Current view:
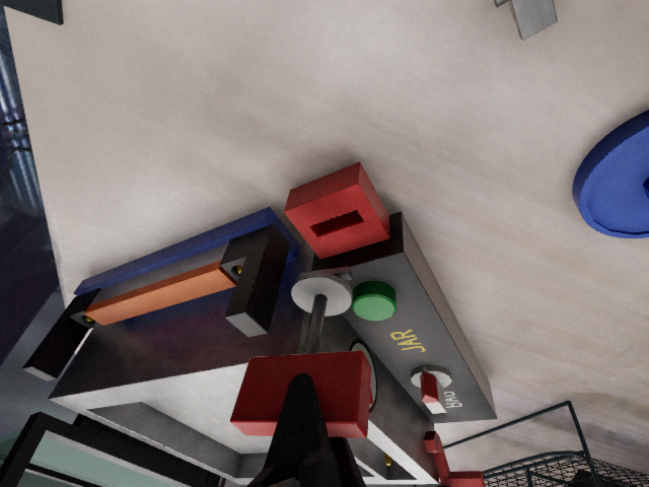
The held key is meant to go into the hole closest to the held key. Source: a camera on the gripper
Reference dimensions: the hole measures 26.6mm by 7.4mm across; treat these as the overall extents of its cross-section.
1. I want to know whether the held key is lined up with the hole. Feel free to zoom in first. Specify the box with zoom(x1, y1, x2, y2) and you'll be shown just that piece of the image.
zoom(200, 170, 480, 450)
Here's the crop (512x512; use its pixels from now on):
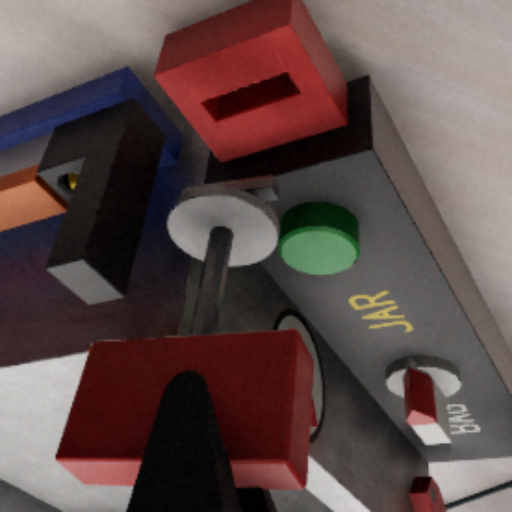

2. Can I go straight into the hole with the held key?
No. Roll the held key 8.7 degrees counterclockwise, as seen from its back end. Move the held key 2 mm right. Then slide it straight in.

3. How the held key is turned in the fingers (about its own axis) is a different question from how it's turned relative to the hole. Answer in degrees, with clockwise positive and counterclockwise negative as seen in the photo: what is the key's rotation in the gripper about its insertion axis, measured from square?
+8.6°

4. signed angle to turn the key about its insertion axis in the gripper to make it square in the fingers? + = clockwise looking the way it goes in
-8.6°

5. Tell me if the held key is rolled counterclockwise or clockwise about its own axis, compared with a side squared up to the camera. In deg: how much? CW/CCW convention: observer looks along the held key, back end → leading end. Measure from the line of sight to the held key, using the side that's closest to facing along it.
Counterclockwise, 27.4 degrees
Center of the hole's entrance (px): (249, 98)
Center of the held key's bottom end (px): (231, 184)
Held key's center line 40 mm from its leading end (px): (203, 330)
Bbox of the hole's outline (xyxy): [201, 73, 299, 121]
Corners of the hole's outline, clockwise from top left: (201, 102), (287, 73), (299, 93), (215, 121)
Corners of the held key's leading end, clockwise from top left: (184, 184), (274, 171), (279, 184), (191, 196)
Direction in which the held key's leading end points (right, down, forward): [0.15, -0.68, 0.72]
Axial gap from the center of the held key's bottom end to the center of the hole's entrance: 32 mm
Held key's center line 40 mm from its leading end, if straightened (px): (209, 333)
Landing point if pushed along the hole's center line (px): (244, 96)
